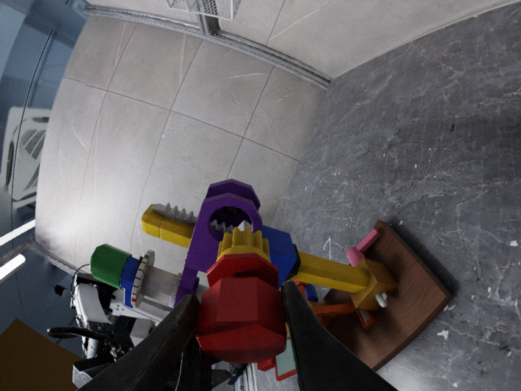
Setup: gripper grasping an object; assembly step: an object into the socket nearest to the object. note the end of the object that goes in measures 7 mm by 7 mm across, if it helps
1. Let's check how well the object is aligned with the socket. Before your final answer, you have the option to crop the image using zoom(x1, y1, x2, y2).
zoom(190, 180, 290, 280)
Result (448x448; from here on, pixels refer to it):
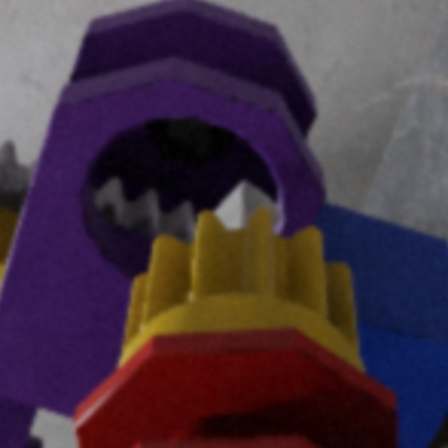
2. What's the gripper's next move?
Tilt the object's tail end 3 degrees toward the viewer, pivoting on its leading end. Twist it 19 degrees anticlockwise, as seen from its tail end. Shift the object 9.0 mm to the left and 4.8 mm away from the viewer. Then guide it straight in.
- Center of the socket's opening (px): (191, 124)
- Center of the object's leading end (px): (247, 198)
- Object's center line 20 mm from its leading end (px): (244, 284)
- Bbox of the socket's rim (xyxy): [163, 98, 220, 150]
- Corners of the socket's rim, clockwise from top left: (178, 98), (220, 113), (205, 150), (163, 136)
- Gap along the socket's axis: 32.3 mm
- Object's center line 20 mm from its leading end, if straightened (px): (247, 277)
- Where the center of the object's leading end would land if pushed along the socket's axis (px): (247, 101)
